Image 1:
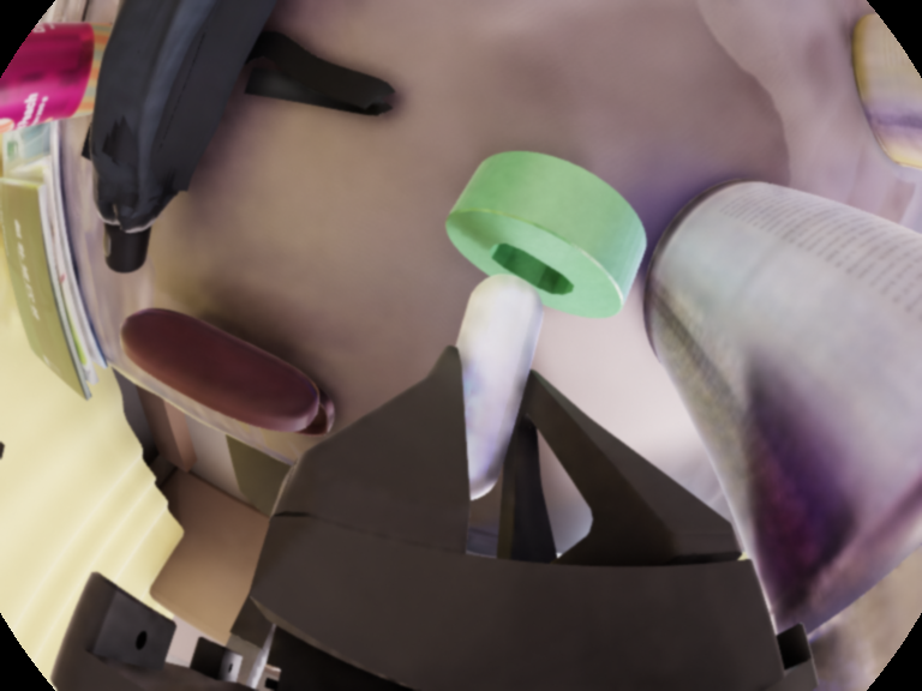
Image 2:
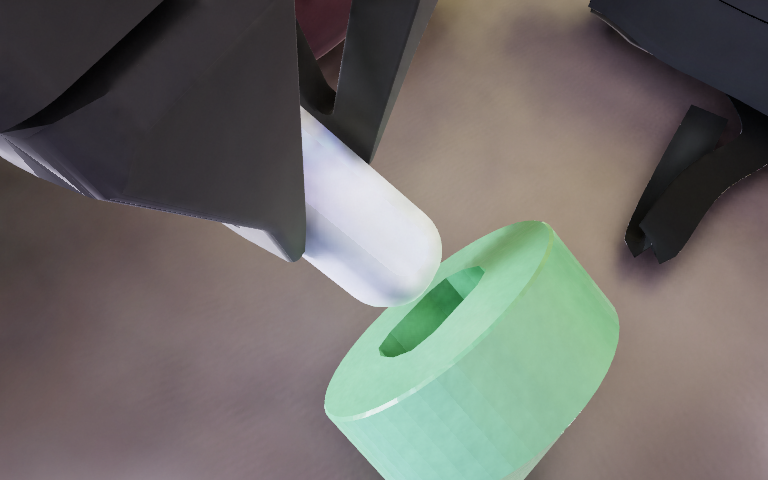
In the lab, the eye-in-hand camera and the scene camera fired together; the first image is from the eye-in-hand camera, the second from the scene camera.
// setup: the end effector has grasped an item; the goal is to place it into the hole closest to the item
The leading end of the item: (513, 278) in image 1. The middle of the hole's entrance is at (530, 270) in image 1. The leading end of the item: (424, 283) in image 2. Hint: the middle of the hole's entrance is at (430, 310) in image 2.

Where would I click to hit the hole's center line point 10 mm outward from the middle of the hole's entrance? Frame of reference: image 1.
(516, 297)

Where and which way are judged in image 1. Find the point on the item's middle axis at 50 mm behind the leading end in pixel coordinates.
(470, 435)

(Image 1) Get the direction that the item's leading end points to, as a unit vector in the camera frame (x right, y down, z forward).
[0.27, -0.96, 0.10]

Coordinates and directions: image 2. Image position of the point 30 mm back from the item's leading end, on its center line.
(318, 196)

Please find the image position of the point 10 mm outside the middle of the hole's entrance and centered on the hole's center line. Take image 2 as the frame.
(401, 275)

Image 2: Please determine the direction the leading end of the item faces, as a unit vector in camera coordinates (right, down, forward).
[0.75, 0.62, 0.24]

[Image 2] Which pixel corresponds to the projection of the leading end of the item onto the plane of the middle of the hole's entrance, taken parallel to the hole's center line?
(438, 299)

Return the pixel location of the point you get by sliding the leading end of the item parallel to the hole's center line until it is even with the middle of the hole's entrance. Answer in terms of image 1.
(520, 265)

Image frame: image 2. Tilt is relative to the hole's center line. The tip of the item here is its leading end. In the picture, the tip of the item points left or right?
right

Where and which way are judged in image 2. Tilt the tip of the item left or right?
Left

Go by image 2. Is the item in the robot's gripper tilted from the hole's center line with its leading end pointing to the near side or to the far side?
Far side

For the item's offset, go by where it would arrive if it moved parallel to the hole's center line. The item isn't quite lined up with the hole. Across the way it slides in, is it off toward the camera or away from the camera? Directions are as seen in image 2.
away

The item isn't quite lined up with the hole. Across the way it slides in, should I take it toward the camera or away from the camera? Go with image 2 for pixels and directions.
toward
